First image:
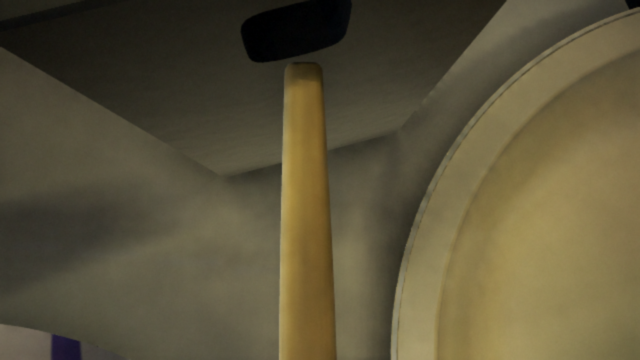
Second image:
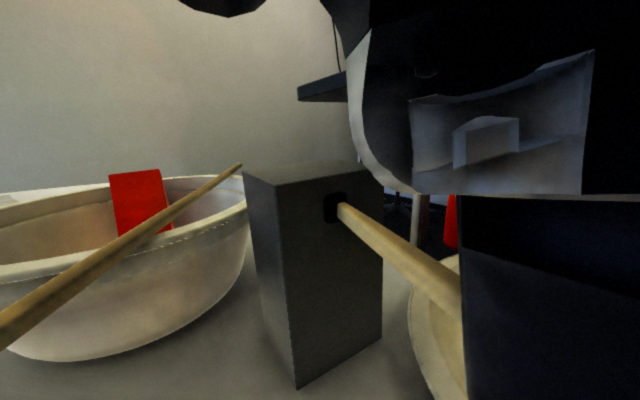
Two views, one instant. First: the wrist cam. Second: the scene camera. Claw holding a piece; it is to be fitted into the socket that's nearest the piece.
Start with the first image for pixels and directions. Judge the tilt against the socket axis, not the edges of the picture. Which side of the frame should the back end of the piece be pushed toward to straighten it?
Right

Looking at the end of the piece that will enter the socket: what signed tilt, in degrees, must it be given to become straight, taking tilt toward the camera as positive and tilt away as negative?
2°
